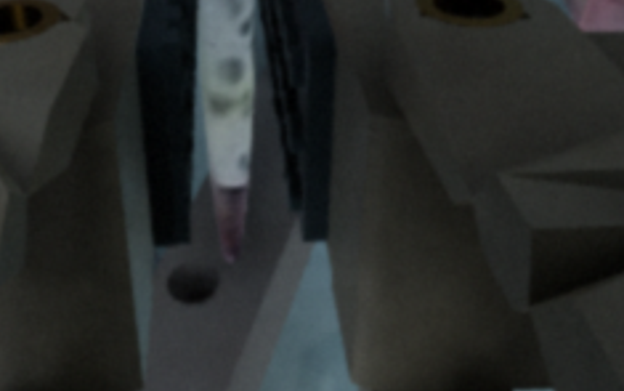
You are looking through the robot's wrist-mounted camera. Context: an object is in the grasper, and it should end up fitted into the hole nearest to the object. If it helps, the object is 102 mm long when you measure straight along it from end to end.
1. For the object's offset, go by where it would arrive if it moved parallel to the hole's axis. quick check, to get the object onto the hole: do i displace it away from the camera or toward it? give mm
toward the camera, 1.3 mm
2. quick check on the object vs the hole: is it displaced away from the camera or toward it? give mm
away from the camera, 1.3 mm
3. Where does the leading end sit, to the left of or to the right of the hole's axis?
Right
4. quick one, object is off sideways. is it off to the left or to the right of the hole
to the right
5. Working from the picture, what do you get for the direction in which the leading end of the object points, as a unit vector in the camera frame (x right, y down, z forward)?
[0.02, 0.78, 0.63]
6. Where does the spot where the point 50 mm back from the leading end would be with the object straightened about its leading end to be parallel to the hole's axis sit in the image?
[193, 83]
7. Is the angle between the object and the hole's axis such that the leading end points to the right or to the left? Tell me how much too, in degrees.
Left, 6.4°
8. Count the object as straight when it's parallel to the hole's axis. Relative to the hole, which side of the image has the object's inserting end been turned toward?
Left
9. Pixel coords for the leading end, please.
[231, 255]
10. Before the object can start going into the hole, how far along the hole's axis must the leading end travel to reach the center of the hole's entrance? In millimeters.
3.5 mm
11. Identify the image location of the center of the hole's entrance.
[193, 281]
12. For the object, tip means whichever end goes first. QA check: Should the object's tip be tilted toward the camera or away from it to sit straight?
The tip should be tilted 2.1° toward the camera.
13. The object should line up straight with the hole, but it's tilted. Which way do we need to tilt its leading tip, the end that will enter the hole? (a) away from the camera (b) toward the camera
b
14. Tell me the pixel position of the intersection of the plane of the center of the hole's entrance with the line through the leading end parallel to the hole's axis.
[233, 265]
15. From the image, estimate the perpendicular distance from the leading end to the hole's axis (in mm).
9.3 mm
